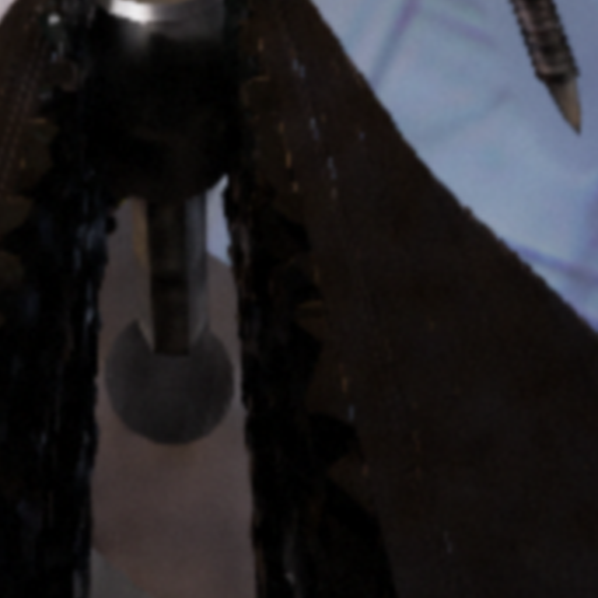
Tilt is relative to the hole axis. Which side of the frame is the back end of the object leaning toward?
Left

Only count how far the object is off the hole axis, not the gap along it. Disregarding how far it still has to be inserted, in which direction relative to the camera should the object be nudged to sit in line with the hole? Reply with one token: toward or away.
away

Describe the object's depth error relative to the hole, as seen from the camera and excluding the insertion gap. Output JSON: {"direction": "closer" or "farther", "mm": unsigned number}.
{"direction": "closer", "mm": 3.4}
